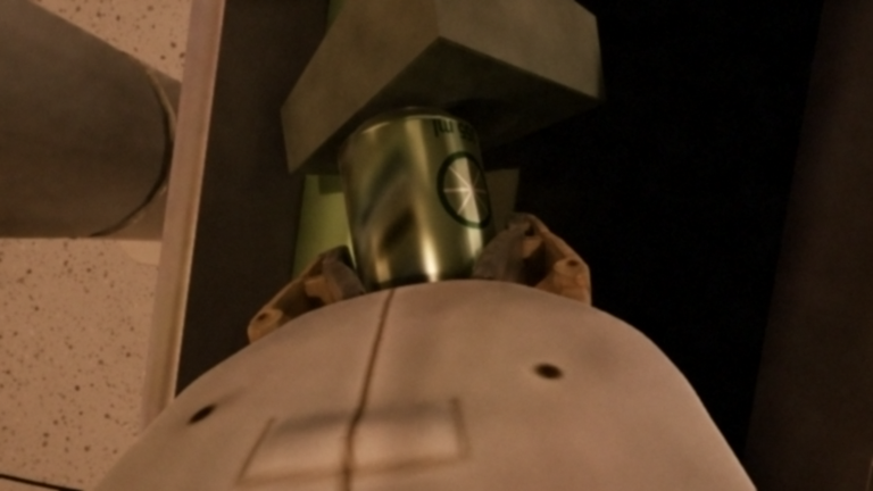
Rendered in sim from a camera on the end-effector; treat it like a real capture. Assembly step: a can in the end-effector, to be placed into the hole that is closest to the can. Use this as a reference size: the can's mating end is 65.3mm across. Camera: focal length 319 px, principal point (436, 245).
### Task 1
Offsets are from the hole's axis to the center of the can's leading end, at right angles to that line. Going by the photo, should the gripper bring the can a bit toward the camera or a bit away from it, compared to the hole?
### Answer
A bit away from the camera, 18.1 mm.
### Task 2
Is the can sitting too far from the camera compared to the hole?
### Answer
No
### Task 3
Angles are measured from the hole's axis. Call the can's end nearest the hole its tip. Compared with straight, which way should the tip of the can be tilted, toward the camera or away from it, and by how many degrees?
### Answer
Toward the camera, 5°
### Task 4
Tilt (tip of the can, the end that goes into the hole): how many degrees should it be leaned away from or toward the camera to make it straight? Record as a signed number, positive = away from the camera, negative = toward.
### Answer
-5°
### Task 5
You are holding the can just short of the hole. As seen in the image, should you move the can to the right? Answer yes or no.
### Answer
Yes
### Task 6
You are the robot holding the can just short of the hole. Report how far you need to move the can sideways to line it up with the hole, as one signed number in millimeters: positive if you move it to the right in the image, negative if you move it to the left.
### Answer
+24.7 mm
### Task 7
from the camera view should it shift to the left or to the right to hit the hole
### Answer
to the right
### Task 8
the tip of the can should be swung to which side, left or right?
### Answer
right
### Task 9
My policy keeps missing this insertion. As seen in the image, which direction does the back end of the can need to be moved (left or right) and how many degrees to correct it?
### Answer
Left, 3 degrees
